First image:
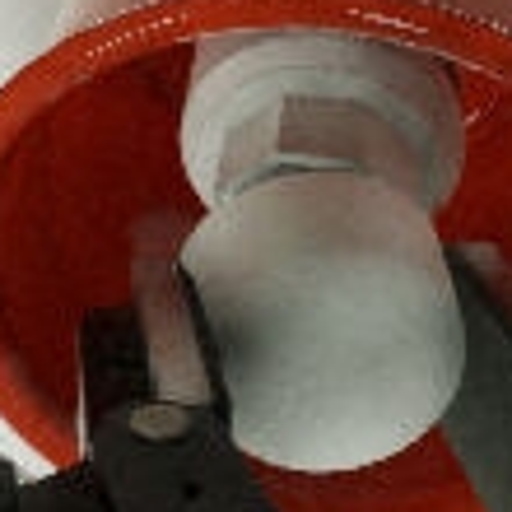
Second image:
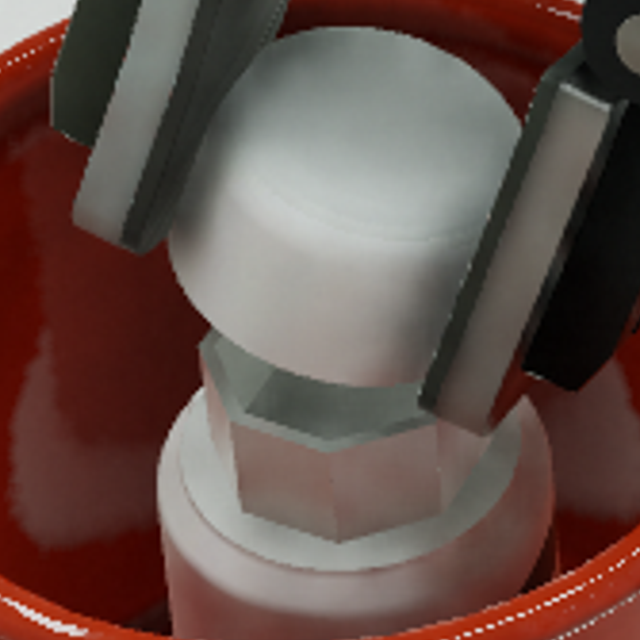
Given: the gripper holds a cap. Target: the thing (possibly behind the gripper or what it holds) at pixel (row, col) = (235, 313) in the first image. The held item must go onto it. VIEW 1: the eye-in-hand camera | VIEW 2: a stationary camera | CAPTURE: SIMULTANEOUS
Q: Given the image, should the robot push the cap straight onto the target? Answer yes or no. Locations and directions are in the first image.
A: No. Tilt the cap's back end 14 degrees left and 7 degrees away from the camera, pivoting on its leading end. Shift the cap 1.6 mm away from the camera. Then push it straight on.

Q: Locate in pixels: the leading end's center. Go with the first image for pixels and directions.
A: (307, 286)

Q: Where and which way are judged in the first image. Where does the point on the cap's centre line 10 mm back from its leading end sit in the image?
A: (324, 342)

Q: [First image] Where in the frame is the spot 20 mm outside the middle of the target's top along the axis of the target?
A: (302, 353)

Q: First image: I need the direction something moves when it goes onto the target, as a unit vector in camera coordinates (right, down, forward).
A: [0.19, -0.56, 0.81]

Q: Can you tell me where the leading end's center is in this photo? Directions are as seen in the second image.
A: (341, 254)

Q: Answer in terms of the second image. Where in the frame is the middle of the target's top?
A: (343, 349)

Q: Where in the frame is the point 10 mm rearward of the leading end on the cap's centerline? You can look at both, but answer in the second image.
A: (363, 178)

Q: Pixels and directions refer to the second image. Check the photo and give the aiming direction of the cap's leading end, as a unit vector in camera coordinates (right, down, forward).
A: [-0.24, 0.70, 0.68]

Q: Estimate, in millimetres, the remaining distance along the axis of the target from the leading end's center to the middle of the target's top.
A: 10.8 mm

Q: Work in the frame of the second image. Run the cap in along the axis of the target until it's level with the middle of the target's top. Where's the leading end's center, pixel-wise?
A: (349, 337)

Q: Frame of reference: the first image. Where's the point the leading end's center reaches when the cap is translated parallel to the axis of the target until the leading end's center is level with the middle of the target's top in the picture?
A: (313, 225)

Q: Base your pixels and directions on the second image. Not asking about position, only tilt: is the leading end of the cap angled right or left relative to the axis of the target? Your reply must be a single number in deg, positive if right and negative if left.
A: -16

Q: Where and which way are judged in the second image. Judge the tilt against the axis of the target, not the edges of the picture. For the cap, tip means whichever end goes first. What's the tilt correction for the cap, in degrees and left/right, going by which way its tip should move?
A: 16° right
